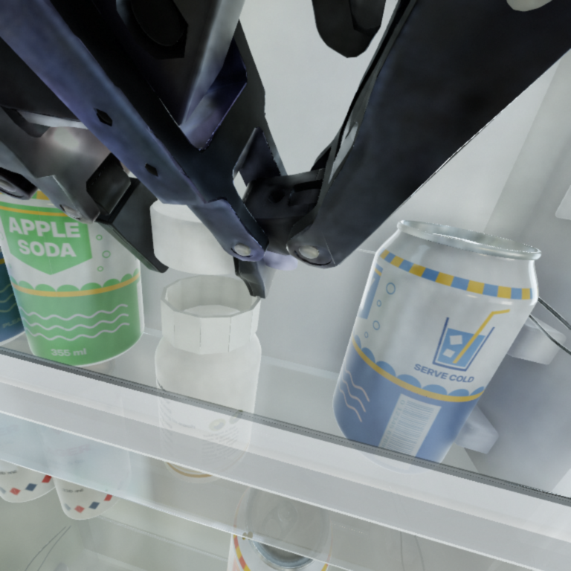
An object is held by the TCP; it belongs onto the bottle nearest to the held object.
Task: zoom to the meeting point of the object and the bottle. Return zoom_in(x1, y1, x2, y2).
zoom_in(160, 180, 360, 380)
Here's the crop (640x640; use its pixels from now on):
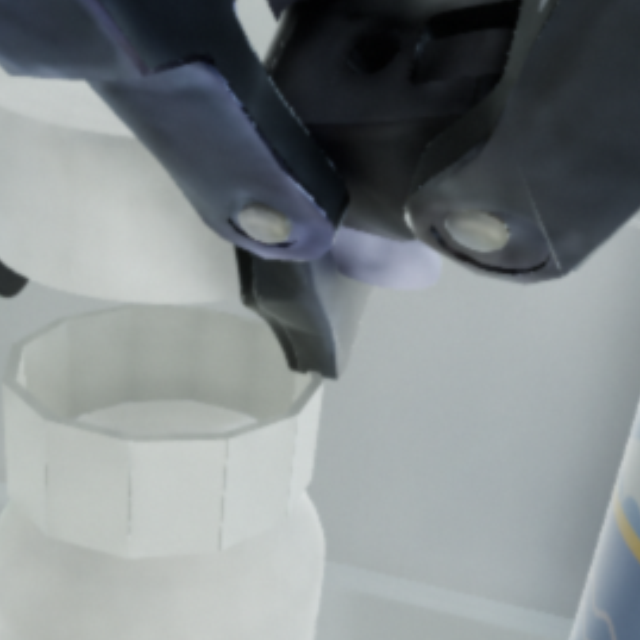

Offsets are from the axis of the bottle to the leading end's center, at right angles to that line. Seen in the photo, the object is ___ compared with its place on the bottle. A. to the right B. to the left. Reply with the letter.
B

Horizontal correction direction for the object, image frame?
right

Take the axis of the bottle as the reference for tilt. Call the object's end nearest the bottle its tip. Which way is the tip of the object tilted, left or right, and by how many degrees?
Right, 2.6 degrees

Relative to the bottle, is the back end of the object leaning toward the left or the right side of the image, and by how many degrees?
Toward the left side, 2.6 degrees

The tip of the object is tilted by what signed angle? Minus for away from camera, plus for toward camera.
-5.9°

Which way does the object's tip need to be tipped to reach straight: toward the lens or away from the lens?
Toward the lens, by 5.9°.

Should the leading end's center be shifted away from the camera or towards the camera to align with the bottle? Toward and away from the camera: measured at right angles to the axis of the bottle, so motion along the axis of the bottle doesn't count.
towards

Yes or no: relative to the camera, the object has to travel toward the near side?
Yes
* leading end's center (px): [165, 228]
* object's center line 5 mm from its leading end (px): [165, 192]
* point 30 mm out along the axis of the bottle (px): [182, 118]
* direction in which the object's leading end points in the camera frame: [-0.13, 0.86, 0.48]
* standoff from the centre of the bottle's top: 12.6 mm
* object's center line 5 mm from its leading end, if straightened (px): [167, 191]
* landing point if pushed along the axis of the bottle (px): [161, 315]
